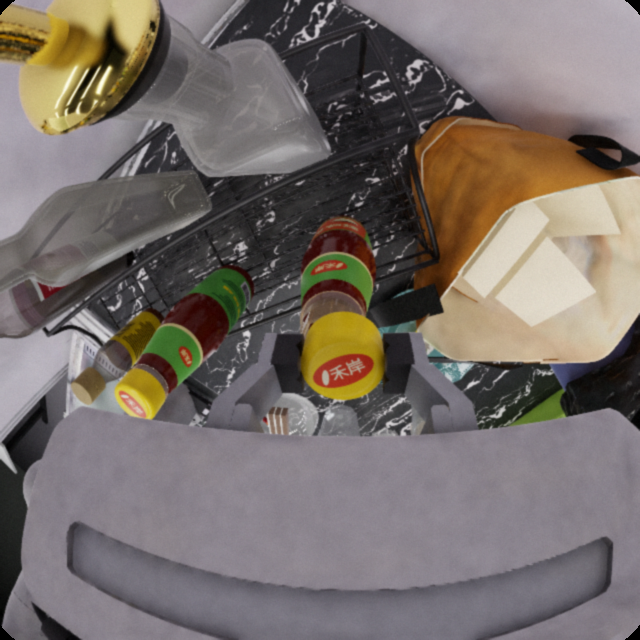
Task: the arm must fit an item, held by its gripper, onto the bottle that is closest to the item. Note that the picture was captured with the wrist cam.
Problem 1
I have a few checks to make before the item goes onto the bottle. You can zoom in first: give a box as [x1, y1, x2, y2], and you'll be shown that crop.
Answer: [290, 270, 440, 420]
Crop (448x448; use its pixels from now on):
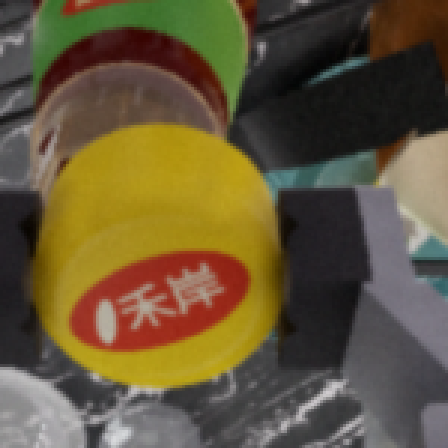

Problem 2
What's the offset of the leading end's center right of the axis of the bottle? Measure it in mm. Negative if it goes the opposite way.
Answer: +5.7

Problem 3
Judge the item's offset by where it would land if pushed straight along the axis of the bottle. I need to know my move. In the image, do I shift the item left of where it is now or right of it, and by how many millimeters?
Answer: Left of it, 5.7 mm

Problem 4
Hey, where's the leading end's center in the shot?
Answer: [160, 225]

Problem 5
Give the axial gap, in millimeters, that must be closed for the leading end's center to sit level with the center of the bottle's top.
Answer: 2.7 mm

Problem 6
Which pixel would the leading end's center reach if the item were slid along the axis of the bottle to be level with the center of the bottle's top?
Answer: [160, 215]

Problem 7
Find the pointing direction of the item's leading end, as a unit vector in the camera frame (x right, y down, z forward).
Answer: [0.08, -0.47, 0.88]

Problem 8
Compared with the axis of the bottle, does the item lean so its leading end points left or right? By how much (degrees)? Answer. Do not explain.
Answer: Left, 0.6°

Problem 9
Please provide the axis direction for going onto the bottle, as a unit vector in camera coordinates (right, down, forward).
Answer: [0.09, -0.46, 0.88]

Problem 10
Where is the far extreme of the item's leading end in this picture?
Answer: [150, 315]

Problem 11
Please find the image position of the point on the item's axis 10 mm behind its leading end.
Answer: [158, 269]

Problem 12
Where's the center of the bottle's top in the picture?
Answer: [119, 215]

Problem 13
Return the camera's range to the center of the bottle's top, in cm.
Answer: 12.5 cm

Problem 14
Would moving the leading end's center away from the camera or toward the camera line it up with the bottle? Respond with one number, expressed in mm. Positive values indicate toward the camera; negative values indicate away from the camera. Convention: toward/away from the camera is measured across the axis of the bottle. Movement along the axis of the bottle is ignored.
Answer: -0.6

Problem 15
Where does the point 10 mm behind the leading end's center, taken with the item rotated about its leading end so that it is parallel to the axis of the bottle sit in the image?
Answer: [158, 268]
